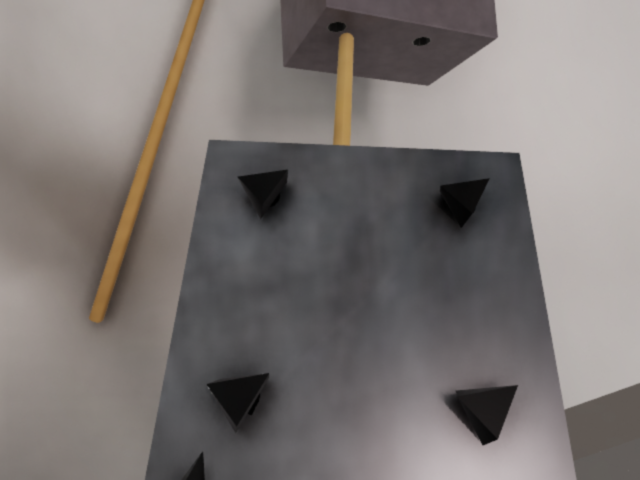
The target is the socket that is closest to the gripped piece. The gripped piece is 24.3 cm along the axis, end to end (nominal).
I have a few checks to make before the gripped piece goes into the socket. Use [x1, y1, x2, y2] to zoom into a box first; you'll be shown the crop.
[290, 0, 420, 130]
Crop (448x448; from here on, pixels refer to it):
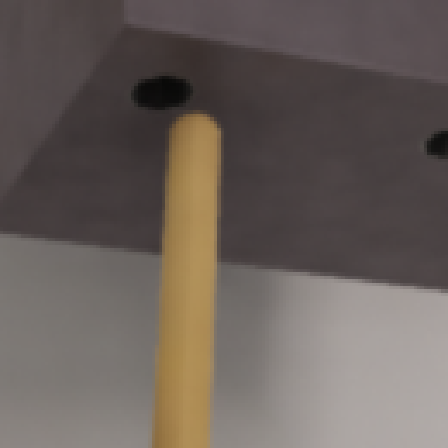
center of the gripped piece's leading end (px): (195, 121)
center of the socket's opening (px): (161, 93)
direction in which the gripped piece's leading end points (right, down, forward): [0.05, -0.98, 0.20]
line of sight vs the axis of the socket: 61.0°
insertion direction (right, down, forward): [-0.05, -0.99, 0.10]
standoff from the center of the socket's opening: 0.30 cm
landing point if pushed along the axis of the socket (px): (193, 91)
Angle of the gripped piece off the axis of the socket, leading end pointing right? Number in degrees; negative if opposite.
5.4
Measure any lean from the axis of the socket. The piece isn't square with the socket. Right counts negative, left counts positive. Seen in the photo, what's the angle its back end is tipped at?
5.4°
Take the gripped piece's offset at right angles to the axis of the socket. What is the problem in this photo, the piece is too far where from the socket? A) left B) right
B
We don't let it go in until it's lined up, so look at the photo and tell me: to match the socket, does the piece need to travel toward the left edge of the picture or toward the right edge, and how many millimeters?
Toward the left edge, 3.0 mm
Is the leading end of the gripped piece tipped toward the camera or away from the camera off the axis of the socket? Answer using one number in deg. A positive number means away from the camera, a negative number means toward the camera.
6.3
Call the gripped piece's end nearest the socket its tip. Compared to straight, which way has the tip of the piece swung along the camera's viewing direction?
Away from the camera
